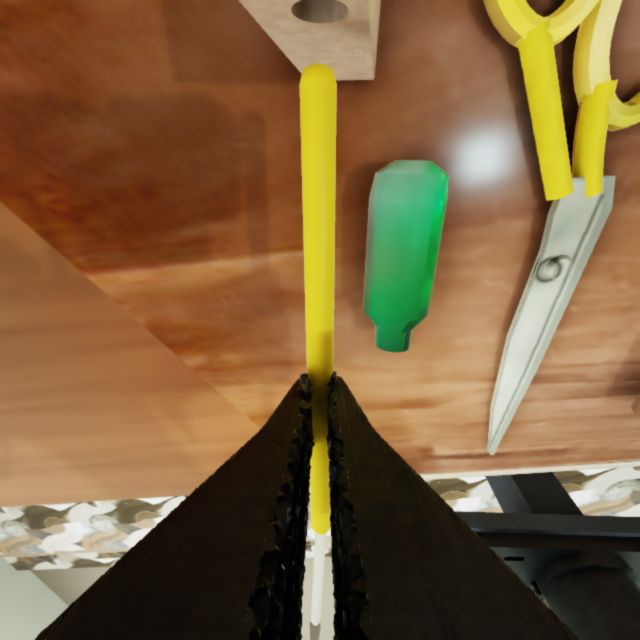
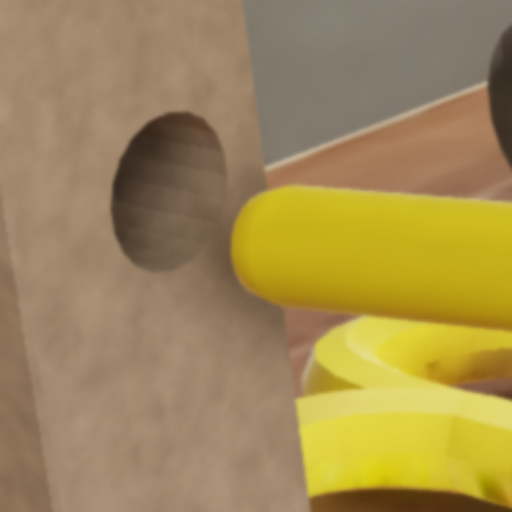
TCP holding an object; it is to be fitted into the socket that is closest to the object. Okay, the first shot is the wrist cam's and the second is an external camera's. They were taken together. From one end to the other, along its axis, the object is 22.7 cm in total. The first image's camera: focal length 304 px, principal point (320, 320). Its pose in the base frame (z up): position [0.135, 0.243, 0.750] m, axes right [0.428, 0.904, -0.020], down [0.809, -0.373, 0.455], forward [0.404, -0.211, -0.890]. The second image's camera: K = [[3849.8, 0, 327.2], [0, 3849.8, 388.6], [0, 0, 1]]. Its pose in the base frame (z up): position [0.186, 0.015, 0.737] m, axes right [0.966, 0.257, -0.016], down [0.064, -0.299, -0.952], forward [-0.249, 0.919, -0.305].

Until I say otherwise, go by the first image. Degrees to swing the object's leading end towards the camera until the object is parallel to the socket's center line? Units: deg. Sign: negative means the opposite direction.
5
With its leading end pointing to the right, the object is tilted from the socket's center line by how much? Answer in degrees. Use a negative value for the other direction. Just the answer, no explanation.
-1
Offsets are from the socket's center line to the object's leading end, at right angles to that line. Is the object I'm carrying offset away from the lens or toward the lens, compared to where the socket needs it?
It's offset away from the lens.
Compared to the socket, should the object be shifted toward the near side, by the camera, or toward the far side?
Toward the near side, 2.1 mm.
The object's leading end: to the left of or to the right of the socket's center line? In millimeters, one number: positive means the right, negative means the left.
-0.3
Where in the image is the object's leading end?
(318, 67)
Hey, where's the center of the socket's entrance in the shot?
(320, 11)
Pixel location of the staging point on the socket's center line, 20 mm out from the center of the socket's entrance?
(318, 132)
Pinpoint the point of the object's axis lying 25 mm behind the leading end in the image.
(317, 194)
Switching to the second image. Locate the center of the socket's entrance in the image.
(170, 192)
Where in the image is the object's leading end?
(256, 243)
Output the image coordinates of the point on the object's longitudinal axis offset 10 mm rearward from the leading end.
(372, 254)
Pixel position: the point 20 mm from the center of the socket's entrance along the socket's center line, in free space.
(398, 241)
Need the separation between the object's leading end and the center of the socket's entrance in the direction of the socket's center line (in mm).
8.0 mm
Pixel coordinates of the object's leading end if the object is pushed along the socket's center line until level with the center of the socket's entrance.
(167, 223)
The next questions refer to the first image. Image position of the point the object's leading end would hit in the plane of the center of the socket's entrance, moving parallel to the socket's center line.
(318, 16)
